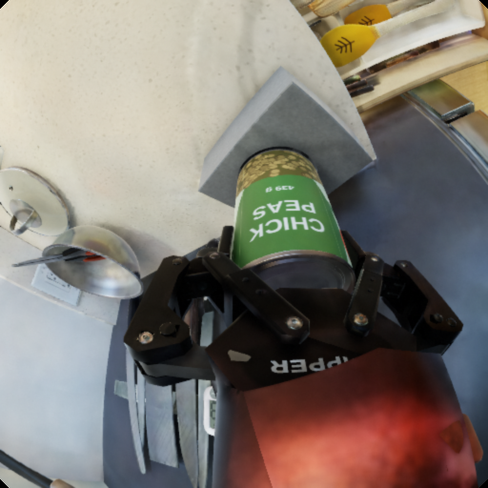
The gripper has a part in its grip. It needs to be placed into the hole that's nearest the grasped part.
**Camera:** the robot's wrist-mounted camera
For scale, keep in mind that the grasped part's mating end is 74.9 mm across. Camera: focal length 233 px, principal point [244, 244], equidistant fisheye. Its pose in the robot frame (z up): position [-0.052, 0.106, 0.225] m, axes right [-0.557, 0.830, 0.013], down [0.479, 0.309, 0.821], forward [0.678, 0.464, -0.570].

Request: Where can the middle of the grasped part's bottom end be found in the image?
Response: [278, 185]
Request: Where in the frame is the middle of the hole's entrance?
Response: [277, 180]
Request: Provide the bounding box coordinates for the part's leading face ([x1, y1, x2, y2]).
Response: [237, 148, 318, 216]
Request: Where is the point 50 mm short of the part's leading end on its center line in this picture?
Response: [284, 222]
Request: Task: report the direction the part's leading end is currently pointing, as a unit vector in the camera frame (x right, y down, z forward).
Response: [0.02, -0.74, 0.67]
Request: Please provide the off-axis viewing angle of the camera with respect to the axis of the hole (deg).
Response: 41°
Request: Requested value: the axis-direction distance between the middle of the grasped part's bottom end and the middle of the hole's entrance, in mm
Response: 7.3 mm
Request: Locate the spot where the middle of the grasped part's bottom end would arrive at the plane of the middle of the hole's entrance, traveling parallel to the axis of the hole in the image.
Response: [277, 180]
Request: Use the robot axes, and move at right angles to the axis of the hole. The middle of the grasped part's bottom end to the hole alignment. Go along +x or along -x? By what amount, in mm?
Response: -x, 0.1 mm
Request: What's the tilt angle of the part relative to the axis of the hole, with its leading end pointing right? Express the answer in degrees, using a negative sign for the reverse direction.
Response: 0
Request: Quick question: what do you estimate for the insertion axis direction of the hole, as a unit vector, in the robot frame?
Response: [0.00, 0.00, -1.00]
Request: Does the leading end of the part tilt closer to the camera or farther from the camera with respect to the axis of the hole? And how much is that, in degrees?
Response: Farther, 8°
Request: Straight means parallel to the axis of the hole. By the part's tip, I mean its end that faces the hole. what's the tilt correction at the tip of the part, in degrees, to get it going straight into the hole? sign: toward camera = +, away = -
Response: +8°
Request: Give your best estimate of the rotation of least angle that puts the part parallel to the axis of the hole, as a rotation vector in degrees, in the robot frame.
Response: [-6, 5, 0]
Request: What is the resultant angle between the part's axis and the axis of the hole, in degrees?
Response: 8°
